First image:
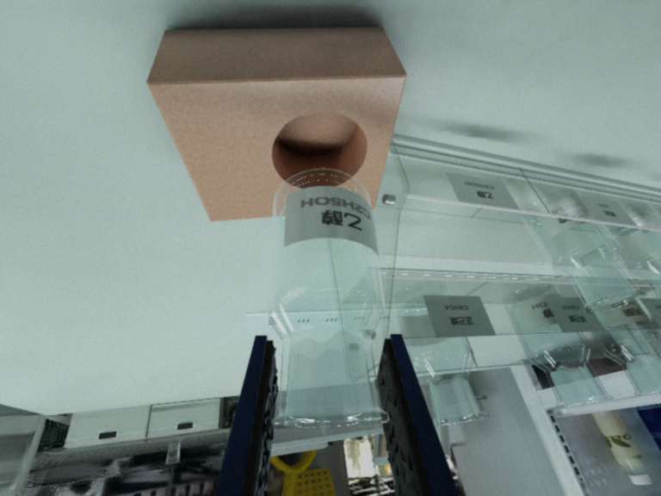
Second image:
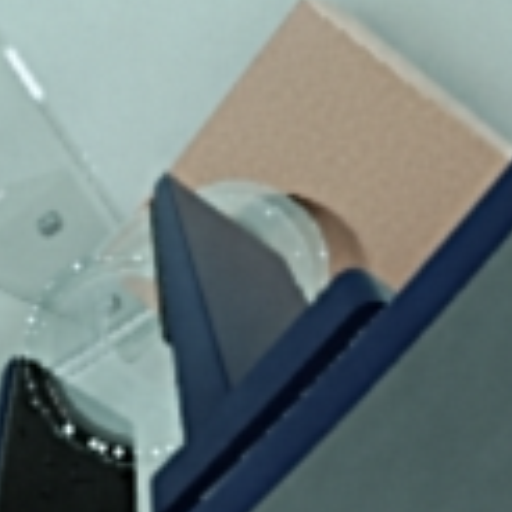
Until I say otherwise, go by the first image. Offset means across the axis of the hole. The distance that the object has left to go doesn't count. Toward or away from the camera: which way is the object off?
Away from the camera
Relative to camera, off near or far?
Far
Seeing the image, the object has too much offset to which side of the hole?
The left
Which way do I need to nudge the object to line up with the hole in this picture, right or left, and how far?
Right, 3 mm
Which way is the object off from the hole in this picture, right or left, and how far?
Left, 3 mm
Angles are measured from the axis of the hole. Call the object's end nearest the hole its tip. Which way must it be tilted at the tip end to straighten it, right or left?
left
